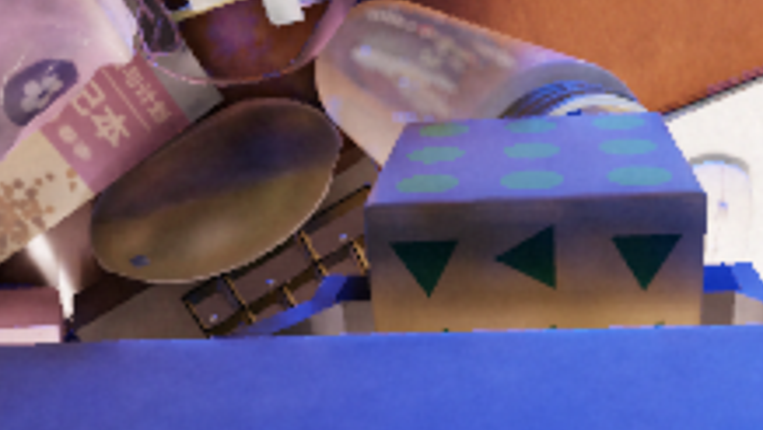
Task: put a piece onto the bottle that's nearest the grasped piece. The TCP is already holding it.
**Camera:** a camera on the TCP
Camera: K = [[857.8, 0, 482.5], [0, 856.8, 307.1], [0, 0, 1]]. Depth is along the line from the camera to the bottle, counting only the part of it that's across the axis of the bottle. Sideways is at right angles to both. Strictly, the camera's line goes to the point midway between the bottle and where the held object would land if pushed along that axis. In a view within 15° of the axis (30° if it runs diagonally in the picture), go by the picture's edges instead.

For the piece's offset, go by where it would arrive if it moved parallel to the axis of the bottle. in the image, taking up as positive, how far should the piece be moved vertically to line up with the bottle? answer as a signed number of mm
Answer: +16.1 mm
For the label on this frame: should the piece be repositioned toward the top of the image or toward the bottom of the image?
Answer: Top
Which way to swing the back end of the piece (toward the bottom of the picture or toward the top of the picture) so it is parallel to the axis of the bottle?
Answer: up
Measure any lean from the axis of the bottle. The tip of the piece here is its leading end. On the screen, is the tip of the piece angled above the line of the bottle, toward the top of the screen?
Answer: Yes
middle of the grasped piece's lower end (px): (534, 235)
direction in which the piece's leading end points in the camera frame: [0.05, -0.44, 0.90]
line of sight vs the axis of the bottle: 35°
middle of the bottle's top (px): (592, 197)
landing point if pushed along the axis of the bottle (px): (497, 206)
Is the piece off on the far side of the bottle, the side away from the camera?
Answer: No
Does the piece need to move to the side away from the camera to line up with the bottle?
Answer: Yes
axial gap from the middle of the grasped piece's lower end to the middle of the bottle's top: 22.1 mm
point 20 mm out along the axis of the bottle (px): (631, 221)
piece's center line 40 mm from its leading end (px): (536, 310)
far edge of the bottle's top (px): (655, 243)
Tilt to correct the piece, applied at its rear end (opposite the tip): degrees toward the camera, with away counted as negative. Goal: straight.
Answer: -20°
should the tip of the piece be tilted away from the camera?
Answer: no
